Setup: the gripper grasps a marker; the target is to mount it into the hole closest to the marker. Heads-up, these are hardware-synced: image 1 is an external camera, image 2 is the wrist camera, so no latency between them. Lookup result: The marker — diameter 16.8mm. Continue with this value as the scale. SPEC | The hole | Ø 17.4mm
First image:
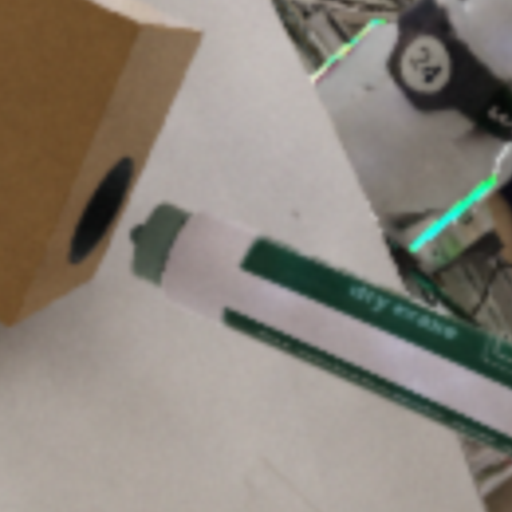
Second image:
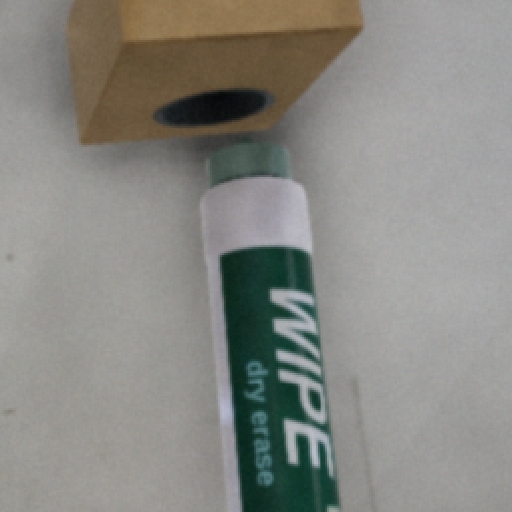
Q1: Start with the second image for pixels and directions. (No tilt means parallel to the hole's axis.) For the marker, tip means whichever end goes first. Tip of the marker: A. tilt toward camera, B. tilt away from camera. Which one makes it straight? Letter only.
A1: A
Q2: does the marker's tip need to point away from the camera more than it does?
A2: no
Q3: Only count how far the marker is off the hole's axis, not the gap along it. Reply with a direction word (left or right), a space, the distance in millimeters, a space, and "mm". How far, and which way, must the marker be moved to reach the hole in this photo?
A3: left 4.3 mm
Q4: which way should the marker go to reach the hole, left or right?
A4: left
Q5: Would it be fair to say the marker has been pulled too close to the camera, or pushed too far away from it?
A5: pushed
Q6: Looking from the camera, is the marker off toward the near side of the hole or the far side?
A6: Far side
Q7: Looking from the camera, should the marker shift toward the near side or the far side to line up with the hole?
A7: Near side
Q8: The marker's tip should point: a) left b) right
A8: a
